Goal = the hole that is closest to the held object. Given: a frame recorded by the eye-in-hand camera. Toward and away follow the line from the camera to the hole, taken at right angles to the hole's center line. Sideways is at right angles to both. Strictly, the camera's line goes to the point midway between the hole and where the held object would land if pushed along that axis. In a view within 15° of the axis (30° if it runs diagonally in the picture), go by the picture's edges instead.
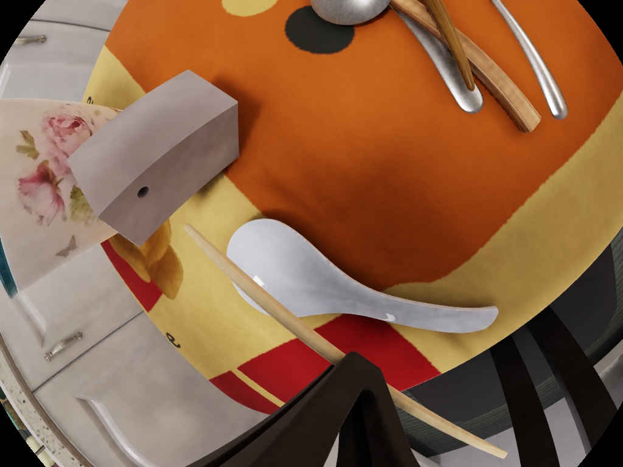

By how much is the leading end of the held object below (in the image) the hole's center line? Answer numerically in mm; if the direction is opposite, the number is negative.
-3.7
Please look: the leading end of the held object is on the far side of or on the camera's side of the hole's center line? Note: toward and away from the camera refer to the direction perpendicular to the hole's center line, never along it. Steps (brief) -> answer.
Leading end at (185, 225), hole at (143, 192)
Gap along the axis ≈ 21.7 mm
Pushed straight in, it lands at (152, 188)
Its miss has a component of 3.8 px away from the camera
Scale that way ≈ 1.54 px/mm
Offset = 3.8 / 1.54 = 2.5 mm
Final answer: far side
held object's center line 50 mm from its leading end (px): (294, 325)
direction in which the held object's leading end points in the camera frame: [-0.76, -0.65, 0.04]
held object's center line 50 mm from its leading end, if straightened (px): (294, 325)
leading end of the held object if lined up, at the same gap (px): (176, 230)
